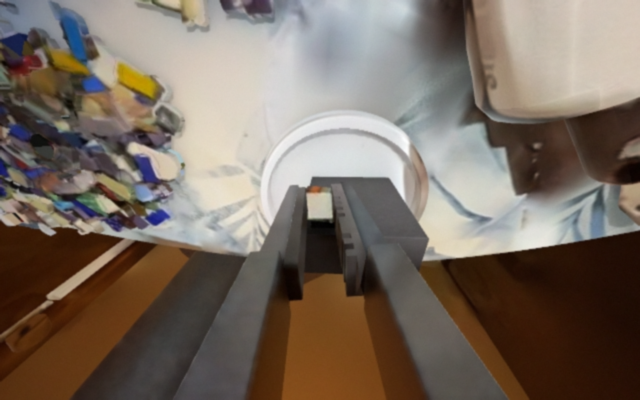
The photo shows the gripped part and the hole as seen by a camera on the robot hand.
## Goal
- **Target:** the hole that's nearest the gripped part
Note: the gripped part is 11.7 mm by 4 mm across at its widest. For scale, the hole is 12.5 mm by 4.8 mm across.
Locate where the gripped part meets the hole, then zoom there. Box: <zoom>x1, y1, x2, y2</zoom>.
<zoom>270, 160, 370, 260</zoom>
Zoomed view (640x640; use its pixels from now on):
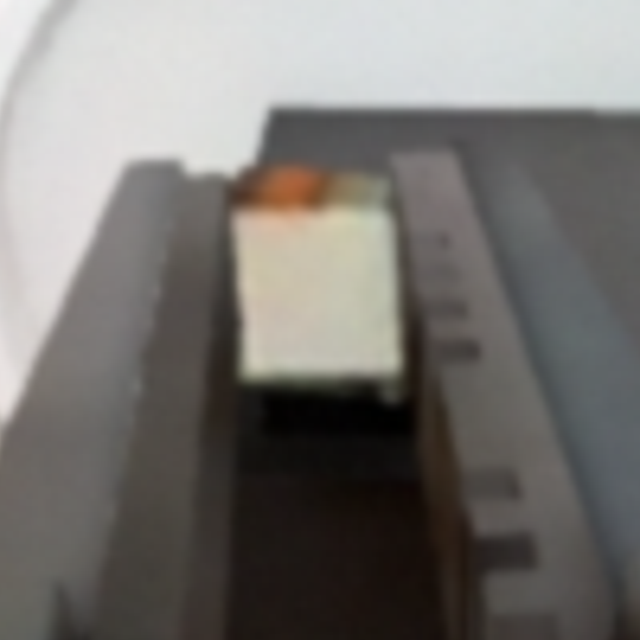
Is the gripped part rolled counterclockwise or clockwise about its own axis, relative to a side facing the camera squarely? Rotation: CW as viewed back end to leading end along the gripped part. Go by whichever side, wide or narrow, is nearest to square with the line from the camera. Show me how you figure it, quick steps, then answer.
Across its leading end, its midline runs from [242, 362] to [410, 385]
Square to the camera, that would run from [238, 374] to [411, 373]
So it's rolled about 14° clockwise
Answer: Clockwise
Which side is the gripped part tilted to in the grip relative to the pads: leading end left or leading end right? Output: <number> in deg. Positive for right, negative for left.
-3
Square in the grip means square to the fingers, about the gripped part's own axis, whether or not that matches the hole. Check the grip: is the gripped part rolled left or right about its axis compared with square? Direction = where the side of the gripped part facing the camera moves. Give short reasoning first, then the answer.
Across its leading end, its midline runs from [242, 362] to [410, 385]
Square in the fingers, that would run from [238, 376] to [411, 372]
So it's rolled about 16° left
Answer: Left
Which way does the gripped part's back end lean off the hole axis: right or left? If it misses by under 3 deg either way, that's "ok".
ok
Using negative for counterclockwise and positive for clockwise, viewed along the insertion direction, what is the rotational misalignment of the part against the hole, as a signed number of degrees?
+10°
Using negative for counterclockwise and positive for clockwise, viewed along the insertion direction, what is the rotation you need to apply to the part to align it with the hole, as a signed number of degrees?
-10°
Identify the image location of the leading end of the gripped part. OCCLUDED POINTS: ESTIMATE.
[325, 374]
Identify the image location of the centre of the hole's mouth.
[349, 414]
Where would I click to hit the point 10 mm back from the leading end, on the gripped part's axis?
[324, 244]
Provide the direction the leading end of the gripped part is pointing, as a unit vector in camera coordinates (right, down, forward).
[0.01, 0.88, 0.48]
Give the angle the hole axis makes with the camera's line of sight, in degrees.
54 deg
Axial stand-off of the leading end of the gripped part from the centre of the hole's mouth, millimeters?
3.7 mm
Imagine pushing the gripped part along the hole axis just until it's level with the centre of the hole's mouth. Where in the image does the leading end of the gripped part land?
[325, 418]
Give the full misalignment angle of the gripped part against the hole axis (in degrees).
1 deg
